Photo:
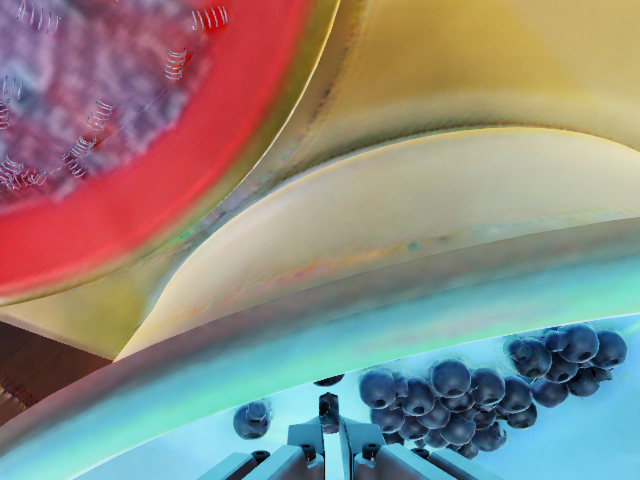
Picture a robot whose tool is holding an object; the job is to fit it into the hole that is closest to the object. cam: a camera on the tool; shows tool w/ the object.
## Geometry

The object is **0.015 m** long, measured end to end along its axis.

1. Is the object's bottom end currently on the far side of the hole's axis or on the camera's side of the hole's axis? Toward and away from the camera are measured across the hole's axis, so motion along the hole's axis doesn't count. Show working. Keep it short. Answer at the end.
Leading end at (328, 393), hole at (327, 380)
Gap along the axis ≈ 3.2 mm
Pushed straight in, it lands at (327, 386)
Its miss has a component of 6.1 px away from the camera
Scale that way ≈ 1.17 px/mm
Offset = 6.1 / 1.17 = 5.2 mm
Answer: Far side
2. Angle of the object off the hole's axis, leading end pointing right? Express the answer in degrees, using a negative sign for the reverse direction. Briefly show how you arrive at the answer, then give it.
Leading end at (328, 393)
10 mm back along its center line: (329, 416)
If it were straight, that would be at (331, 416)
The difference has a component of 2.3 px left
At about 2.48 px/mm, that's 2.3 / 2.48 = 0.9 mm
Its back end leans asin(0.9 / 10) = 5° that way, so its leading end points right
Answer: 5
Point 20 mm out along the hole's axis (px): (333, 426)
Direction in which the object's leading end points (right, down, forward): [-0.02, -0.73, 0.68]
